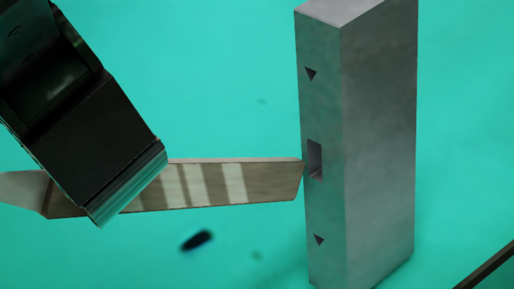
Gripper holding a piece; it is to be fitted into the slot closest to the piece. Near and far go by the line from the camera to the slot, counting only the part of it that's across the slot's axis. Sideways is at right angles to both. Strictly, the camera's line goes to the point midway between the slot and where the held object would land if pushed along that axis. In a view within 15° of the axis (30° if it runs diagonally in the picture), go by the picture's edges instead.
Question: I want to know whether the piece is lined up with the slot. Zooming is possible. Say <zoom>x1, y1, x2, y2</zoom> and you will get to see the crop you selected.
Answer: <zoom>130, 69, 350, 289</zoom>
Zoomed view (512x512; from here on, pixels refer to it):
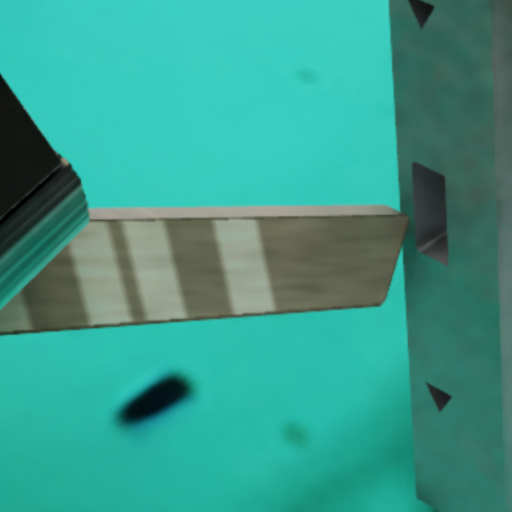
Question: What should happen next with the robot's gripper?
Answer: Tilt the piece's tail end 20 degrees toward the bottom of the picture and 20 degrees further from the camera, pivoting on its leading end. Turn it 2 degrees clockwise, as seen from its tail end. Shift the piece 1.3 mm toward the top of the picture and 8.1 mm nearer to the camera. Then guide it straight in.
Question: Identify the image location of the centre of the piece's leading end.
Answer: (386, 254)
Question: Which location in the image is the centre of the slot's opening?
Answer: (430, 213)
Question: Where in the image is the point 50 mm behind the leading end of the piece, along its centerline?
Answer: (155, 263)
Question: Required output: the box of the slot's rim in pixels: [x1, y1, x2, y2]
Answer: [411, 159, 448, 266]
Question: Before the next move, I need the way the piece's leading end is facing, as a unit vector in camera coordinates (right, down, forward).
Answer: [0.67, 0.00, 0.75]
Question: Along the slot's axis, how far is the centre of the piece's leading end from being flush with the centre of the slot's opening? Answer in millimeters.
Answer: 5.3 mm
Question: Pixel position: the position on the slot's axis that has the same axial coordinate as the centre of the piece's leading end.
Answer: (406, 230)
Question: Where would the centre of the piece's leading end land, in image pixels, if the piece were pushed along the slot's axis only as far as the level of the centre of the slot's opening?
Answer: (409, 238)
